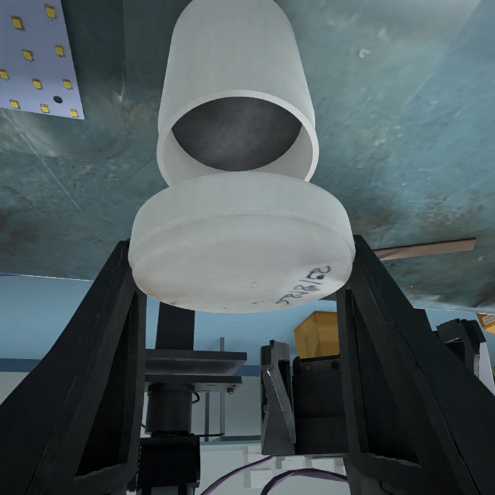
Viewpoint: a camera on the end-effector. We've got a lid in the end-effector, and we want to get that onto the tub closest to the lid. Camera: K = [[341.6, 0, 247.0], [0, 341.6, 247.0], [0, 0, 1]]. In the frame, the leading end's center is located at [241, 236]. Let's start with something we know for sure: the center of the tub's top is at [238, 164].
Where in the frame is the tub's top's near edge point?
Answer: [235, 89]
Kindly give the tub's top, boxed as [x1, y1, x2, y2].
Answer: [157, 89, 318, 214]
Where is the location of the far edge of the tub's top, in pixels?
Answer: [240, 214]
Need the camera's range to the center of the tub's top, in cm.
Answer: 11.7 cm
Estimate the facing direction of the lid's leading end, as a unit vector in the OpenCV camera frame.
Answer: [-0.03, -0.89, 0.45]
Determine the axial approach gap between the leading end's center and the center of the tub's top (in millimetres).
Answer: 26 mm
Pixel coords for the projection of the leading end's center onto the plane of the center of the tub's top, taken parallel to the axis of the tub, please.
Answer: [239, 174]
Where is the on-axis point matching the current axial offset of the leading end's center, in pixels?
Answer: [241, 227]
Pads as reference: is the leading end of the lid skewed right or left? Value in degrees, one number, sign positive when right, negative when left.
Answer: 0
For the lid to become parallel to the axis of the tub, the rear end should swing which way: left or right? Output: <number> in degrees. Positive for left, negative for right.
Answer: -1
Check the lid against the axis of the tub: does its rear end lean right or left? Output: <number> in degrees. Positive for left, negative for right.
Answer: 1
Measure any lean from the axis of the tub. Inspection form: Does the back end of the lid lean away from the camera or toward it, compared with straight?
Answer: The back end leans 7° away from the camera.
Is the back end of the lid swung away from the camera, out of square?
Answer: Yes
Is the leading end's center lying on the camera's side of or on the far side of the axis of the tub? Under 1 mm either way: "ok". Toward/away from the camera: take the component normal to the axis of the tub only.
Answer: Far side
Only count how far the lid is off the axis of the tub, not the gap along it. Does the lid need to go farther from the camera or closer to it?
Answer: Closer to the camera, by 5 mm.
